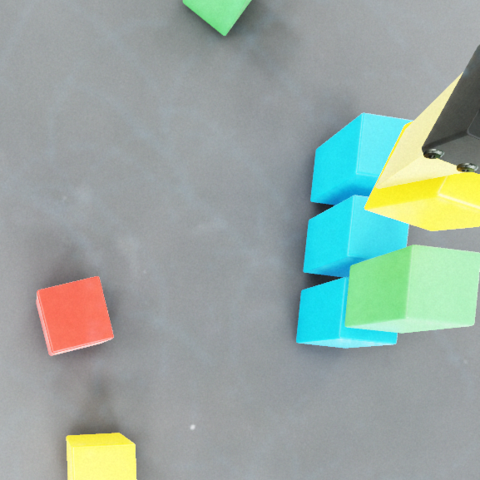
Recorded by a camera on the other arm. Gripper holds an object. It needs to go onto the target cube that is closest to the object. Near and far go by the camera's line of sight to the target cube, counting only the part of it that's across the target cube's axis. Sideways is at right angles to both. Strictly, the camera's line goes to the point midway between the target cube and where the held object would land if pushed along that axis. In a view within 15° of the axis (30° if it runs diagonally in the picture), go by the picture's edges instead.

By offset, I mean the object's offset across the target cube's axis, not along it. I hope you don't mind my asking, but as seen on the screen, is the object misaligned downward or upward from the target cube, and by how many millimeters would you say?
Upward, 12.5 mm
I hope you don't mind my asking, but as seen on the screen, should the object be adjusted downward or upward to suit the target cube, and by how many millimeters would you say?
Downward, 12.5 mm
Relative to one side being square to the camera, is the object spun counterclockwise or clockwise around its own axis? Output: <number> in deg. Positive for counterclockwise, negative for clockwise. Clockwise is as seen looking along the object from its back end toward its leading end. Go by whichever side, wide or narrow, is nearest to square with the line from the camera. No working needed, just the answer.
-28.9
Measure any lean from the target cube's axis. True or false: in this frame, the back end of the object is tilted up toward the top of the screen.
False
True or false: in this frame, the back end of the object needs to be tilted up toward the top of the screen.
True
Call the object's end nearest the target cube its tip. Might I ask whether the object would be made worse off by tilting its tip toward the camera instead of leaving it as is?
No
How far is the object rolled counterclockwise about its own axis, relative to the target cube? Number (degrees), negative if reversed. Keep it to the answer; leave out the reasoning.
-9.5
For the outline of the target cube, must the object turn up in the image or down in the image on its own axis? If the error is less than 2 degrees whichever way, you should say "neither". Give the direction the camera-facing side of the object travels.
Down
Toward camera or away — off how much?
18.3 mm toward the camera.
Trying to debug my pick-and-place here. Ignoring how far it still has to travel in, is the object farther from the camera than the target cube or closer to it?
Closer
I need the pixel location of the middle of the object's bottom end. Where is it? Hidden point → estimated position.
[417, 179]
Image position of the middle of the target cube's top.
[380, 228]
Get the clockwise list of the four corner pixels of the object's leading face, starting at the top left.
[403, 123], [477, 148], [431, 232], [361, 209]
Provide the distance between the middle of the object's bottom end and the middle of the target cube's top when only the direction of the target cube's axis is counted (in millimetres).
36.6 mm
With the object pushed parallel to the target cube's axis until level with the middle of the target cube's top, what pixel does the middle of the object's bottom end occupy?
[337, 219]
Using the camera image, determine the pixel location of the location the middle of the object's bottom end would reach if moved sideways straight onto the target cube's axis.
[471, 191]
